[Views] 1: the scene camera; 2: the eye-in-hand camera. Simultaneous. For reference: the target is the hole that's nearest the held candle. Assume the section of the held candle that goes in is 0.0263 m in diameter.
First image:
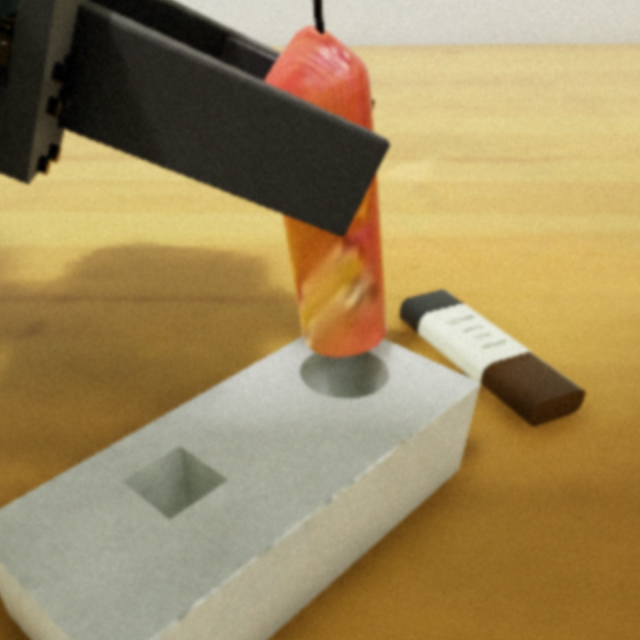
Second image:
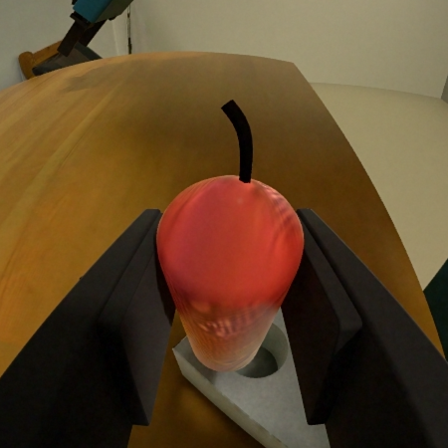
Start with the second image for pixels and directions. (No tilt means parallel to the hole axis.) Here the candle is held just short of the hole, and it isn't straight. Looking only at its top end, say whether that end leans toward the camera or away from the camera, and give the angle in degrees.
Toward the camera, 9°
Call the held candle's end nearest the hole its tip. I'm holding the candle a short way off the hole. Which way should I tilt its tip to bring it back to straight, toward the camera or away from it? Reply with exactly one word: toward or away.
toward
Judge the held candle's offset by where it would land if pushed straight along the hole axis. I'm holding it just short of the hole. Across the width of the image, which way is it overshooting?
To the left.
